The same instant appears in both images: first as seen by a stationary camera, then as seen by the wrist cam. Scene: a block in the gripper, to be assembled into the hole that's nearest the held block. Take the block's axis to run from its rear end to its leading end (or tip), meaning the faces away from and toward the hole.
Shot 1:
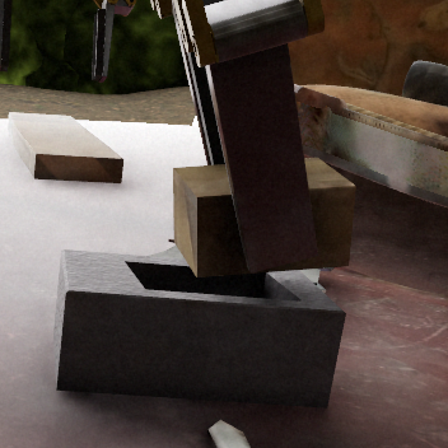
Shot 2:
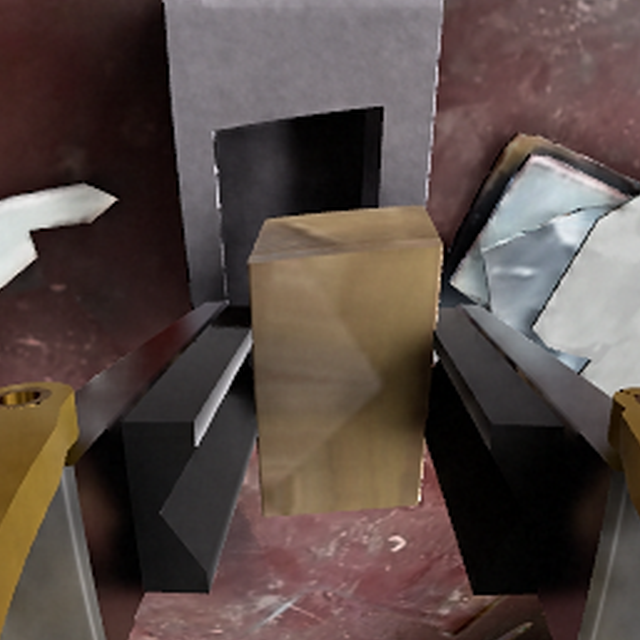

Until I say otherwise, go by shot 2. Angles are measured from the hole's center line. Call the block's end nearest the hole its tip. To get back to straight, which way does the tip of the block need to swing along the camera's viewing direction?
Toward the camera
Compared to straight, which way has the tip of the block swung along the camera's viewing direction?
Away from the camera
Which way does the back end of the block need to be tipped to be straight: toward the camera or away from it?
The back end needs to be tipped away from the camera.
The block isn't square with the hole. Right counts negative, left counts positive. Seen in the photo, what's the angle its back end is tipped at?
6.7°
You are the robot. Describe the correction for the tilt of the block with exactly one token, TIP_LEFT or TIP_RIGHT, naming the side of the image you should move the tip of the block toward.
TIP_LEFT
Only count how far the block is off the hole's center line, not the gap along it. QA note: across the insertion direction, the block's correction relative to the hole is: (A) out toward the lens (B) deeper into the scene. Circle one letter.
A
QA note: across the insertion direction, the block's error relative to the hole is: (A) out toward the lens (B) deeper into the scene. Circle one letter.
B
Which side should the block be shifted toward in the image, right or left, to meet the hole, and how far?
Left, 3 mm
